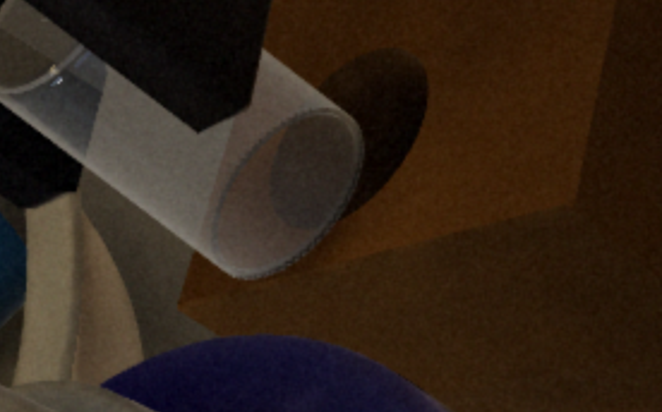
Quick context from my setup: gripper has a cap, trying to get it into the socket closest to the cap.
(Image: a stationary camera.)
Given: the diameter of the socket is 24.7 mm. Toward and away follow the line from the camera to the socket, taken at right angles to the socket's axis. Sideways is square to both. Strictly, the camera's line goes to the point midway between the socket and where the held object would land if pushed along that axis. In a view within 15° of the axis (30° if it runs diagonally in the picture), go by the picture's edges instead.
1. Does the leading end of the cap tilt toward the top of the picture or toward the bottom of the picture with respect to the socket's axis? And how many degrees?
Down, 2°

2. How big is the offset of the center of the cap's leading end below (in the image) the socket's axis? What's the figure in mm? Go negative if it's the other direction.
9.4

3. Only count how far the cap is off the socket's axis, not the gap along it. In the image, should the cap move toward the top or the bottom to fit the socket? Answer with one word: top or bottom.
top
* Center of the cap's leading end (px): (286, 192)
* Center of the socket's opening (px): (347, 136)
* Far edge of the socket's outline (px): (301, 105)
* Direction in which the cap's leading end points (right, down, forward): [0.55, 0.50, 0.67]
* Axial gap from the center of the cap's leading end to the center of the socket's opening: 2.2 mm
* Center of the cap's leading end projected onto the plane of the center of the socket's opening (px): (299, 201)
